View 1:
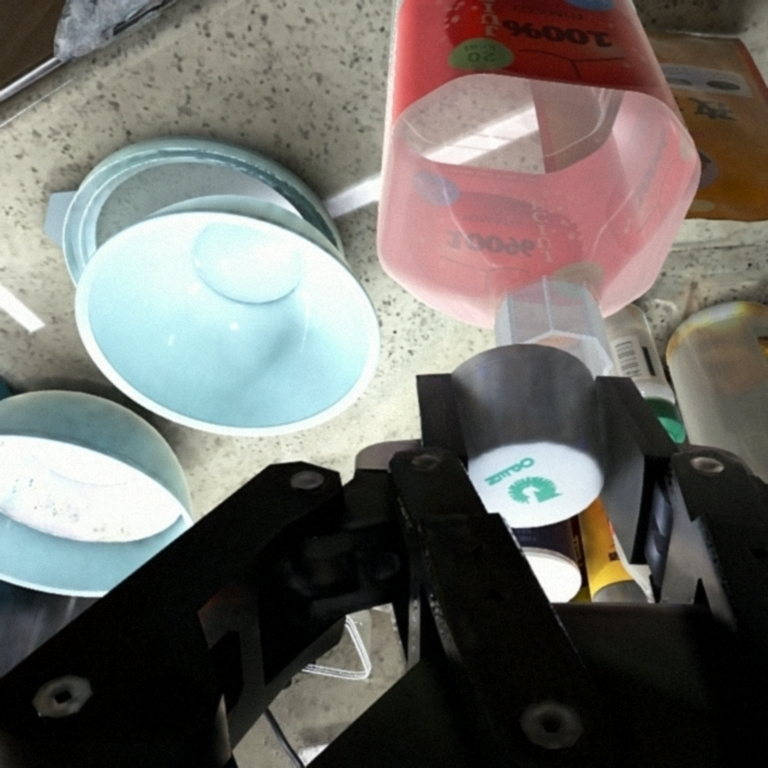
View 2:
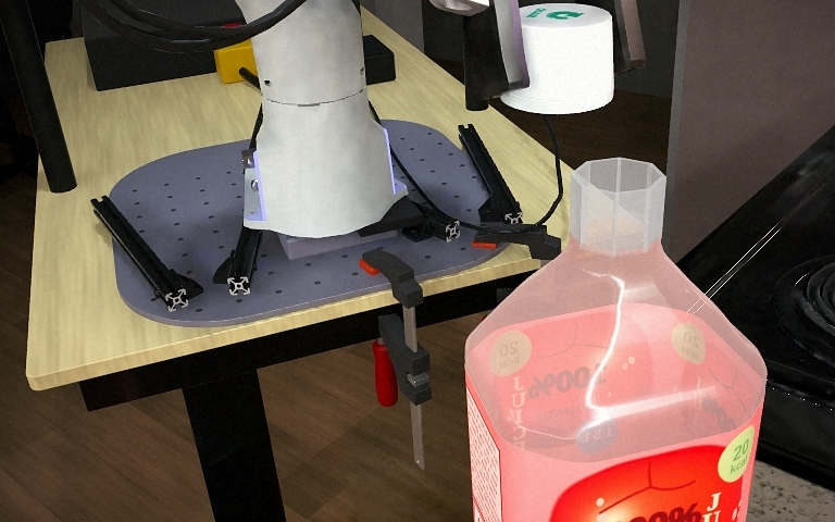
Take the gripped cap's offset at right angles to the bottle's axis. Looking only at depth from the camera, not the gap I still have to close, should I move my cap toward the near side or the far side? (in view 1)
Toward the far side.

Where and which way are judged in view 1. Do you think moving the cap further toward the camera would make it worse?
Yes

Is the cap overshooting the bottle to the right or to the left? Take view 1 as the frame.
left

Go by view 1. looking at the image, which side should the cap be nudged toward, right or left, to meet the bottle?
right
